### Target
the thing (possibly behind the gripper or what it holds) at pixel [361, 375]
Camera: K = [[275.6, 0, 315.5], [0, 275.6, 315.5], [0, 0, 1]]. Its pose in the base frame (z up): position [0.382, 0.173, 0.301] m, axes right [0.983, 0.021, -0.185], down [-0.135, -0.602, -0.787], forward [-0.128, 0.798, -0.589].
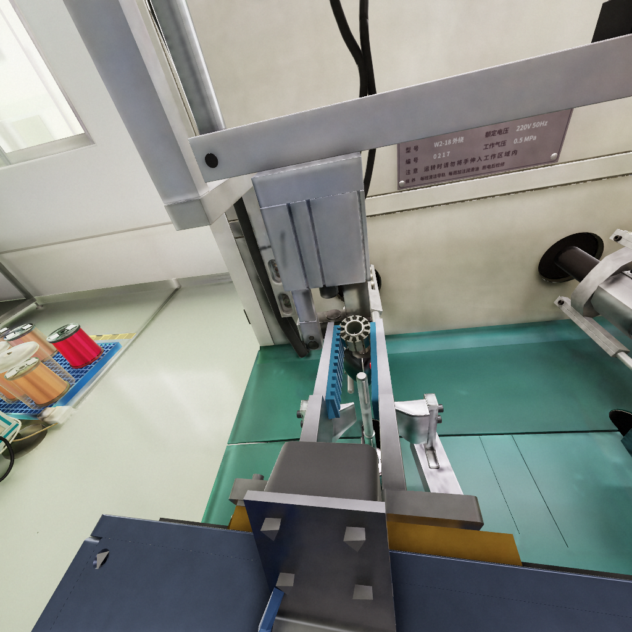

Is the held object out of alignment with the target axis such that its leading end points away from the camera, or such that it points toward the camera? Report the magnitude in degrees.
away, 15.3°
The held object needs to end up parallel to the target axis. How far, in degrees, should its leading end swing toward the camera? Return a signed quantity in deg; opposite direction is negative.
15.3
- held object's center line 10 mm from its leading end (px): [354, 328]
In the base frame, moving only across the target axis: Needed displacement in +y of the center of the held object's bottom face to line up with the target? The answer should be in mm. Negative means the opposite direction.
5.9
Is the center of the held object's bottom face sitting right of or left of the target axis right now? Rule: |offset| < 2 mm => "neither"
neither
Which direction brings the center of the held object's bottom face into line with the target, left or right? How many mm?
0.0 mm
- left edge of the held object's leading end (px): [341, 340]
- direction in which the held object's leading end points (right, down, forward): [0.23, 0.59, 0.77]
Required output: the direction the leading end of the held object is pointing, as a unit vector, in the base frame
[0.05, 0.26, -0.96]
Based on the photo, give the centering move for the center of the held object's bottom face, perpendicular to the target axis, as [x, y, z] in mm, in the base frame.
[0.0, 5.9, 0.0]
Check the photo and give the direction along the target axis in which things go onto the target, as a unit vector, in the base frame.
[0.00, 0.00, -1.00]
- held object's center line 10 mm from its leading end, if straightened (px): [354, 325]
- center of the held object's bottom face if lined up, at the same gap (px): [355, 332]
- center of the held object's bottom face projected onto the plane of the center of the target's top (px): [362, 382]
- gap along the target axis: 38.7 mm
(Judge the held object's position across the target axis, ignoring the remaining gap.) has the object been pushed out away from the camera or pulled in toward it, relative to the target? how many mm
pulled in toward the camera, 5.9 mm
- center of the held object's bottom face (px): [356, 338]
